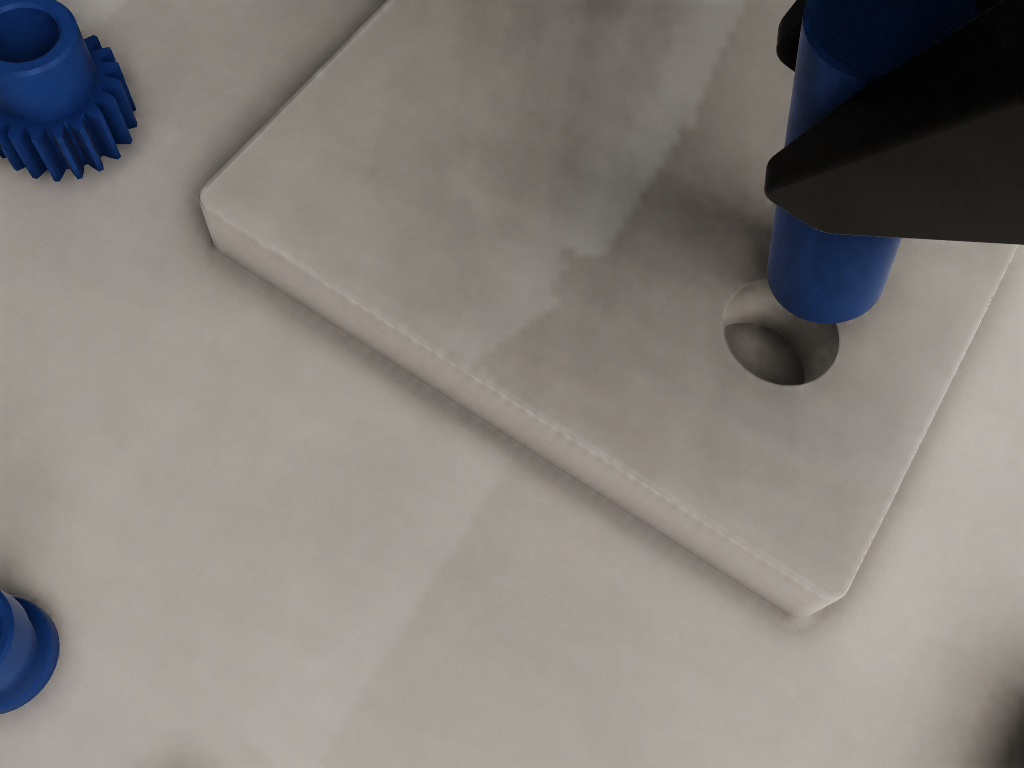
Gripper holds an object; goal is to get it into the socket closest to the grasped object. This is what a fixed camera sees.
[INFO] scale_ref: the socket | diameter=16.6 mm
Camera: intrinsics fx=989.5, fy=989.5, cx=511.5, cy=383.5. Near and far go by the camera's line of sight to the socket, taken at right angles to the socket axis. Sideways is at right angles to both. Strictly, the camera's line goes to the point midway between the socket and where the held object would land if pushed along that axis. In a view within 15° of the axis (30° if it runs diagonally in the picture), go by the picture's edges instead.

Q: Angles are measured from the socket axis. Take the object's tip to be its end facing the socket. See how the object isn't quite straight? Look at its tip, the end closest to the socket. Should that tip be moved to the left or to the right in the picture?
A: Left

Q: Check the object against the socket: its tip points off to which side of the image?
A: Right

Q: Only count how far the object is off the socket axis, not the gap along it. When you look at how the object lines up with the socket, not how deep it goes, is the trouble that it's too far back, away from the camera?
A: Yes
